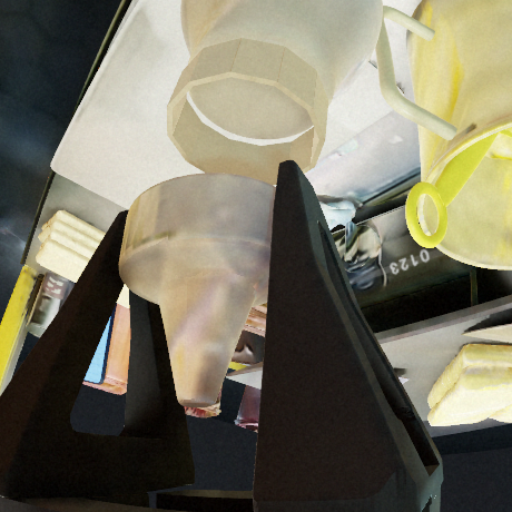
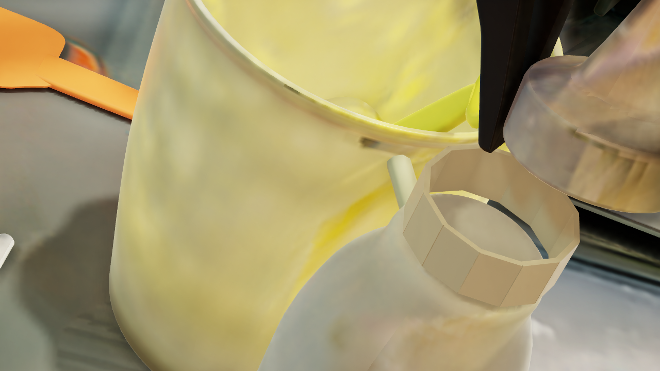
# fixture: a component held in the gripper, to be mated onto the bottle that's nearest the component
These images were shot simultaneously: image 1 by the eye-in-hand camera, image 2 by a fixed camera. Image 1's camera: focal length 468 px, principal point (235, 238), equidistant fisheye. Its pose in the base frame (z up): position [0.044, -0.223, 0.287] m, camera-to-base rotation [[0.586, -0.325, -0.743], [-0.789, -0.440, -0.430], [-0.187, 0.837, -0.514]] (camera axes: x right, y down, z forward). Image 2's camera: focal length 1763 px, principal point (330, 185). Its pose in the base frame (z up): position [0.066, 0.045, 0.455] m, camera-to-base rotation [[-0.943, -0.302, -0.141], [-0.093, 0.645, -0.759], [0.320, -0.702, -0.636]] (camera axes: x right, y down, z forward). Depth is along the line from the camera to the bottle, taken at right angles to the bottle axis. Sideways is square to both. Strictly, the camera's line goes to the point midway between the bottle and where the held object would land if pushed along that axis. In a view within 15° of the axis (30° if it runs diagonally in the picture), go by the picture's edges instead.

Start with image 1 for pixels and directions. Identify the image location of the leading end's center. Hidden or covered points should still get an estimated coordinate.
(213, 221)

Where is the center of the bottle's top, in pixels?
(243, 136)

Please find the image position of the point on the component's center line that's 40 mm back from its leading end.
(207, 378)

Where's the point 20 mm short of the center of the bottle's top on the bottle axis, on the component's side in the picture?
(226, 202)

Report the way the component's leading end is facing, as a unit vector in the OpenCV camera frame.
[0.01, -0.85, 0.52]

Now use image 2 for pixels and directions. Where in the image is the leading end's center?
(594, 162)

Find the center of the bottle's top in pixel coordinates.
(502, 203)

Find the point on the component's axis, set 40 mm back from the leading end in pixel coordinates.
(652, 9)

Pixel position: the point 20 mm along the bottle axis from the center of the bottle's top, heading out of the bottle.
(536, 140)

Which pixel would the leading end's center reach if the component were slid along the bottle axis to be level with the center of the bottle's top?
(568, 206)

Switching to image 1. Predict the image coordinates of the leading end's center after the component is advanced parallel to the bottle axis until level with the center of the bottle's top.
(225, 177)

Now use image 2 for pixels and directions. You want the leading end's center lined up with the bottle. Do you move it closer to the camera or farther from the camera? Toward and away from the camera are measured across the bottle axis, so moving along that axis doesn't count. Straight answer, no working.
Closer

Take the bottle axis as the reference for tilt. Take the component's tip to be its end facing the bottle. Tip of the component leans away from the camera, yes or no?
No

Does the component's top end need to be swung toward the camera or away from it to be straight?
The top end needs to be swung toward the camera.

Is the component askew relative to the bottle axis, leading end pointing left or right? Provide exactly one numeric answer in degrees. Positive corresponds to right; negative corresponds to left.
8.1

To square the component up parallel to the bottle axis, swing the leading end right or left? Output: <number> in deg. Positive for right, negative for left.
-8.1
